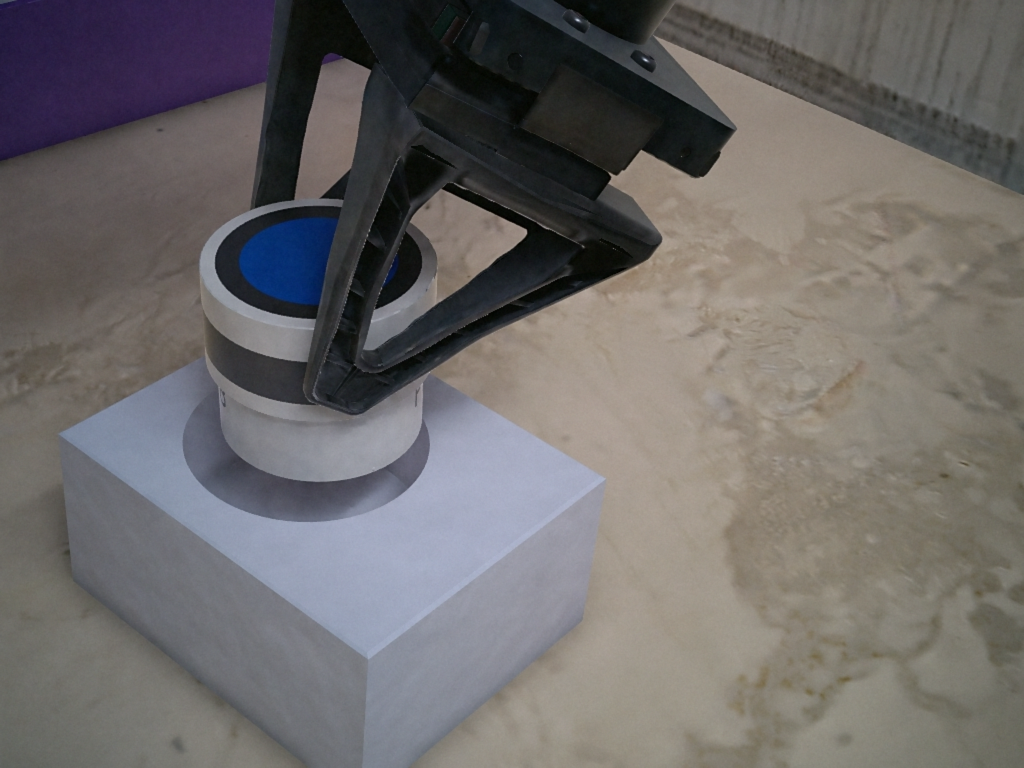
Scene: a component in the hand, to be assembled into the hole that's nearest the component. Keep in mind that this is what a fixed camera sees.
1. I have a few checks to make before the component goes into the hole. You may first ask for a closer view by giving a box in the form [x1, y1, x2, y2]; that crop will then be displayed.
[80, 90, 640, 650]
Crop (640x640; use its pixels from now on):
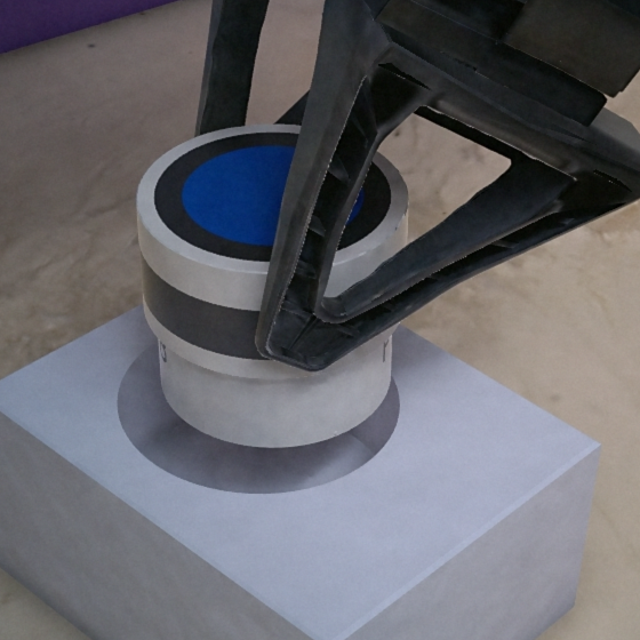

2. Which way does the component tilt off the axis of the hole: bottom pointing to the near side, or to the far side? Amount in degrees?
far side, 0.1°

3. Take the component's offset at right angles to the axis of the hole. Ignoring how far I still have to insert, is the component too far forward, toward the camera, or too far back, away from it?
It's too far back.
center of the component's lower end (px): (276, 374)
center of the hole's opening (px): (259, 398)
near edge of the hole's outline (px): (257, 493)
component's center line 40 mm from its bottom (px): (273, 219)
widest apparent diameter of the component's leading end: 229 px
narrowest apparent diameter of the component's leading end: 143 px
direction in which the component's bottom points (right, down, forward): [-0.06, 0.79, 0.61]
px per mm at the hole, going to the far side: 3.0
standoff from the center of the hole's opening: 0.3 cm
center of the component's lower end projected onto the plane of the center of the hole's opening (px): (276, 383)
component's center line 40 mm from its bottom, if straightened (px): (280, 219)
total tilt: 2.0°
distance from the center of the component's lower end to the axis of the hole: 0.6 cm
